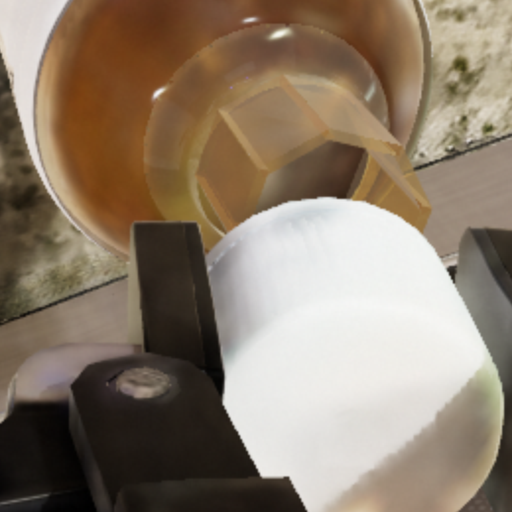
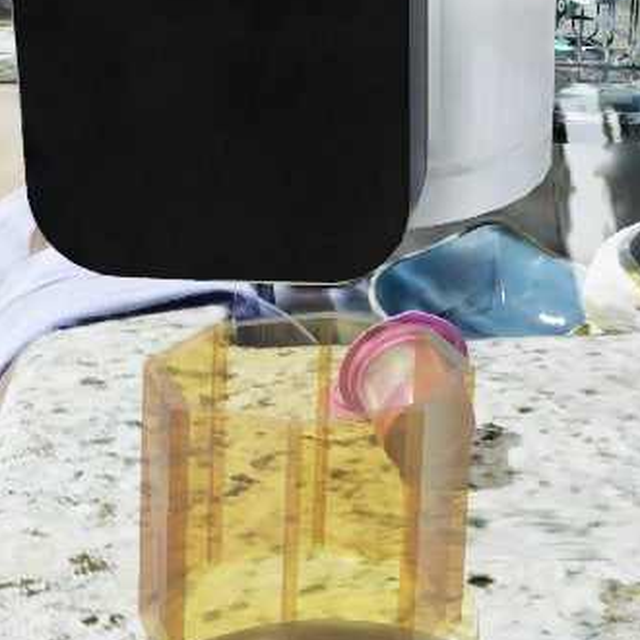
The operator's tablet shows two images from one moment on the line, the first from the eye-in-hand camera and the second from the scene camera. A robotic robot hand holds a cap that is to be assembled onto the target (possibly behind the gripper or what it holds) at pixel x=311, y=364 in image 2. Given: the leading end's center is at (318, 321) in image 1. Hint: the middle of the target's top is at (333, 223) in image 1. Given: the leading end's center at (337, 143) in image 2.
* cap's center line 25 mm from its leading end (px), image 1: (352, 448)
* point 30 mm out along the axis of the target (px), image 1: (418, 336)
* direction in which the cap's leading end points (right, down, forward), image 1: [0.00, -0.43, 0.90]
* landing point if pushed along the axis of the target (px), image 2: (327, 403)
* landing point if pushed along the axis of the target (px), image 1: (271, 247)

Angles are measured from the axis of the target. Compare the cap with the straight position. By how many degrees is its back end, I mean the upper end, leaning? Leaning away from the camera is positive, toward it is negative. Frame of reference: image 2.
-9.2°

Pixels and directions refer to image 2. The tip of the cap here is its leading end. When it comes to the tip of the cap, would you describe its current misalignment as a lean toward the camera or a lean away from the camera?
Away

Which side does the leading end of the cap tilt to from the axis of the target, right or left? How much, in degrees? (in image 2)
left, 0.3°

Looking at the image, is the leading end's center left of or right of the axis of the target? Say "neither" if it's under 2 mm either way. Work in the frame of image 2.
neither

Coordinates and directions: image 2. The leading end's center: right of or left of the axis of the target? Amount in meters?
right, 0.0013 m

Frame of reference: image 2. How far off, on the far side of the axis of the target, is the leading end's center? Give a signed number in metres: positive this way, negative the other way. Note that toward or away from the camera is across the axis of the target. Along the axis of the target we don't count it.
-0.0081
